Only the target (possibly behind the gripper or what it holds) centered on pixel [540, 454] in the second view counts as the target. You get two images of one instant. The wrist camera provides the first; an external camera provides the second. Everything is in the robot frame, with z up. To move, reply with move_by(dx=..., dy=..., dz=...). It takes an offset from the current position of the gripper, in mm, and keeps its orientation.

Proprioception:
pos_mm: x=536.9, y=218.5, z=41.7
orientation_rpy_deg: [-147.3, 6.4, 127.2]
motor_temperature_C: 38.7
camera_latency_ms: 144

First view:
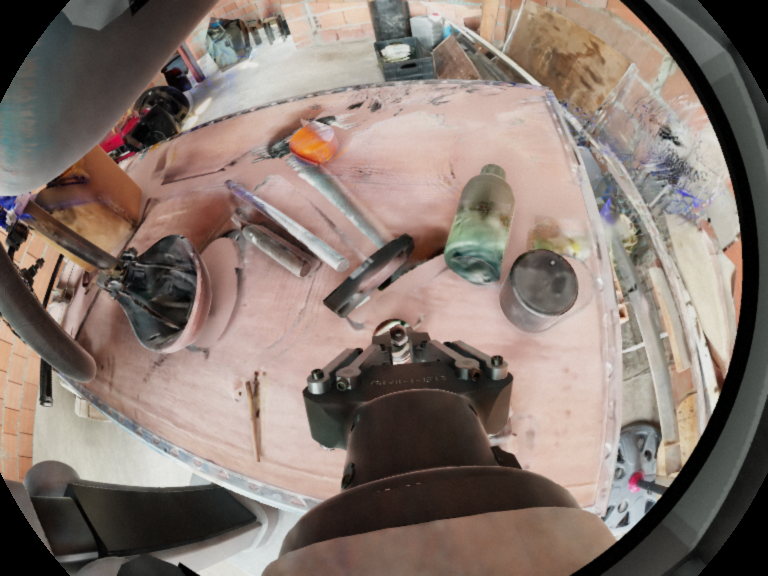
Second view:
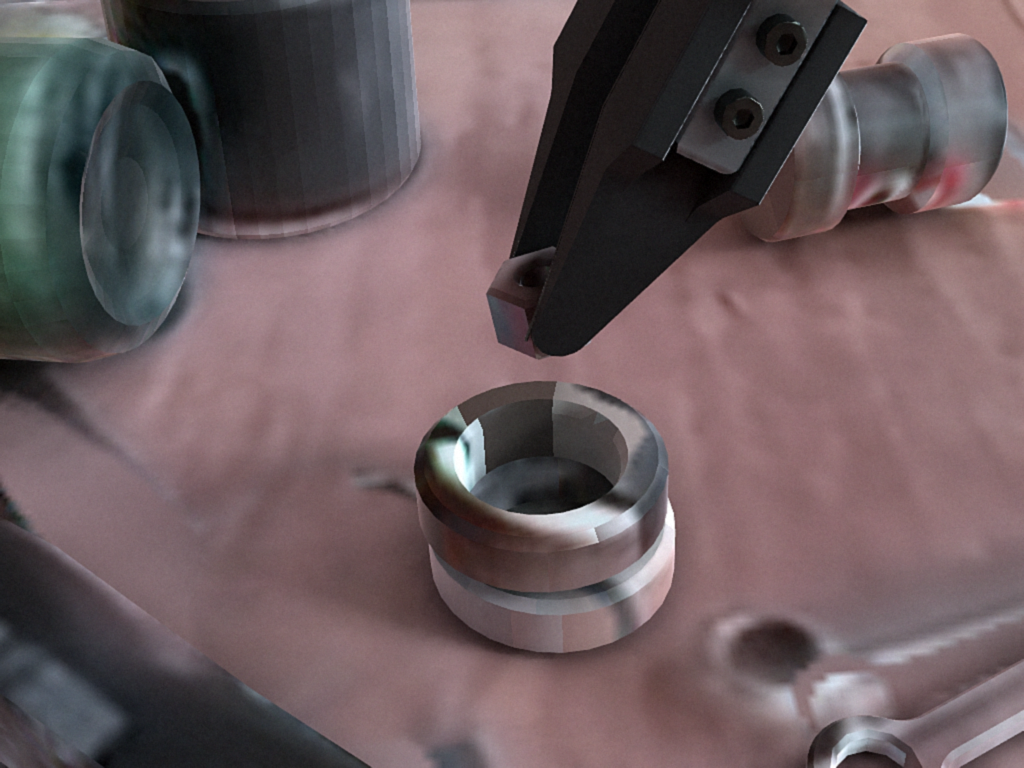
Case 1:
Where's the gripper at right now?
x=536.9, y=218.5, z=41.7

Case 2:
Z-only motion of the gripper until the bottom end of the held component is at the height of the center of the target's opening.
move_by(dx=0.0, dy=0.0, dz=-17.8)
